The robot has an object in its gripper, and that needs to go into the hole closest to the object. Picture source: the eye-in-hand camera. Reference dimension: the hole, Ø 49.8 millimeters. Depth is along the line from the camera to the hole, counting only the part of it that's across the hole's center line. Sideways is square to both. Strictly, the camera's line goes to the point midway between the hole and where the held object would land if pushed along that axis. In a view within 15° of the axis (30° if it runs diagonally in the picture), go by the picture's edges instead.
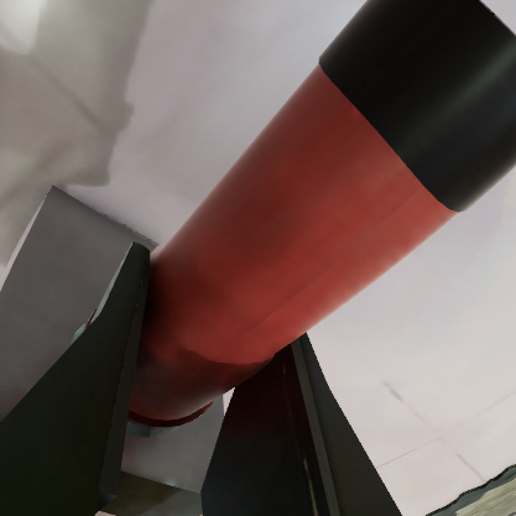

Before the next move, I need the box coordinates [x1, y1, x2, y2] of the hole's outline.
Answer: [69, 317, 189, 437]
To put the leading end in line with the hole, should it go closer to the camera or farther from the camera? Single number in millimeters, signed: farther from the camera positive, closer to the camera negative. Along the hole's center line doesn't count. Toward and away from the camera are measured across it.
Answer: 10.4
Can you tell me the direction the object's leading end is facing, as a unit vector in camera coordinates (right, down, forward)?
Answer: [-0.50, 0.62, 0.60]
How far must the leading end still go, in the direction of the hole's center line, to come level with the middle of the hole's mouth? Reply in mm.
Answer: 22.1 mm
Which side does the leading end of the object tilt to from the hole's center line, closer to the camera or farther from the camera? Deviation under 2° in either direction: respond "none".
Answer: farther
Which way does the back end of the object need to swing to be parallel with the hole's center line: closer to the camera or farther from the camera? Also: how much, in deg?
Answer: farther, 17°
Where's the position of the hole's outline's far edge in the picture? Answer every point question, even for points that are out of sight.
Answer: (164, 344)
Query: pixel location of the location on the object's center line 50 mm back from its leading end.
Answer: (235, 285)
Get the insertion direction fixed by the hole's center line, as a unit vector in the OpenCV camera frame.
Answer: [-0.62, 0.71, 0.34]
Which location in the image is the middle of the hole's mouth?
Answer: (132, 374)
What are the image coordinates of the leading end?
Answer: (152, 358)
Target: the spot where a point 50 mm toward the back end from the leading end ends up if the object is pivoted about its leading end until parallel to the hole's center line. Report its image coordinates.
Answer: (256, 257)
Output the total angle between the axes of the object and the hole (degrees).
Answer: 17°
